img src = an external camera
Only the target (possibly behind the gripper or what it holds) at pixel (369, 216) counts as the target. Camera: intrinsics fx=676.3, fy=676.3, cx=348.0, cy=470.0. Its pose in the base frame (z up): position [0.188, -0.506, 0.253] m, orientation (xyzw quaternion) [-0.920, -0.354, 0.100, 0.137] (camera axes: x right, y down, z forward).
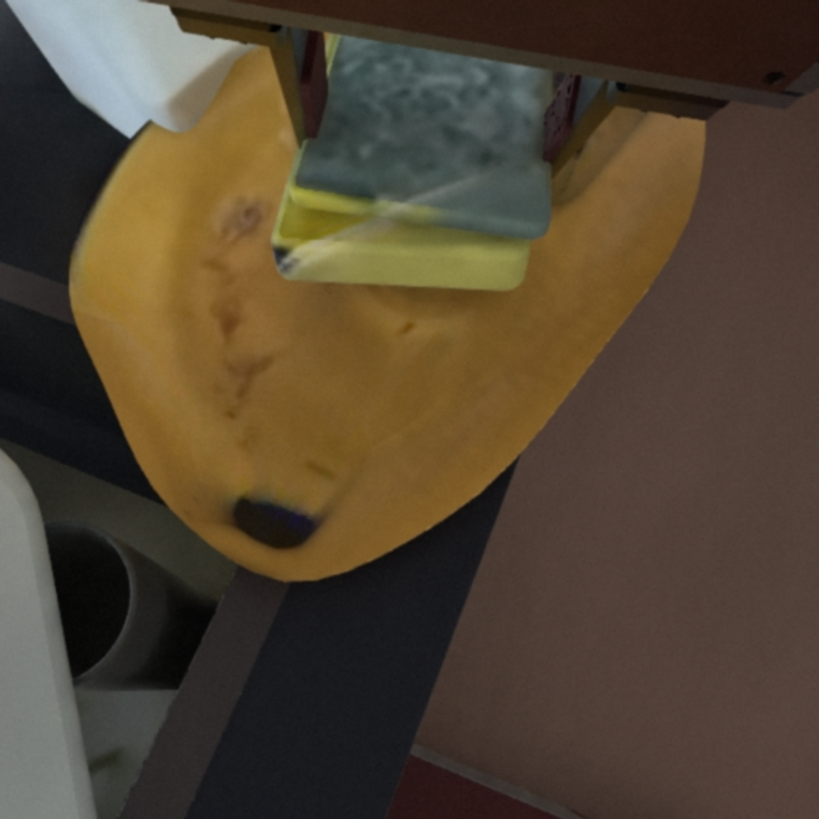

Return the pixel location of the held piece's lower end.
(416, 167)
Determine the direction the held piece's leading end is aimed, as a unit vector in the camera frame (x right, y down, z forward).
[0.07, 0.48, 0.88]
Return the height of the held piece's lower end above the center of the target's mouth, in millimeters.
10.1
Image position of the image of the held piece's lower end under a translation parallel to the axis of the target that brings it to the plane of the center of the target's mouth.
(416, 186)
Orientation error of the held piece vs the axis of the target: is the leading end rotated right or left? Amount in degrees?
1 deg left
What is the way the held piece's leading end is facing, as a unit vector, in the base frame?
[0.10, -0.13, -0.99]
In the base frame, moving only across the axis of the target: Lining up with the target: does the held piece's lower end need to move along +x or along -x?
-x
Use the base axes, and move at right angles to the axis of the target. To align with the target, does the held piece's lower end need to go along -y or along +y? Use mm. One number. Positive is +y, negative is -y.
-21.8
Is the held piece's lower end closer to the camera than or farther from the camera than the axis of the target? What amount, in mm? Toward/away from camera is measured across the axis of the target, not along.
12.6 mm farther
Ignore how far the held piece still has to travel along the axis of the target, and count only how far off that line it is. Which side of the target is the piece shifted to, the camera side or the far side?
The far side, 12.6 mm.
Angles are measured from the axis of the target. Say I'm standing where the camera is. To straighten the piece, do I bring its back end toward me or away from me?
Toward
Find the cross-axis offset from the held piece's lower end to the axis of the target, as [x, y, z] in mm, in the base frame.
[-4.8, -21.8, 0.0]
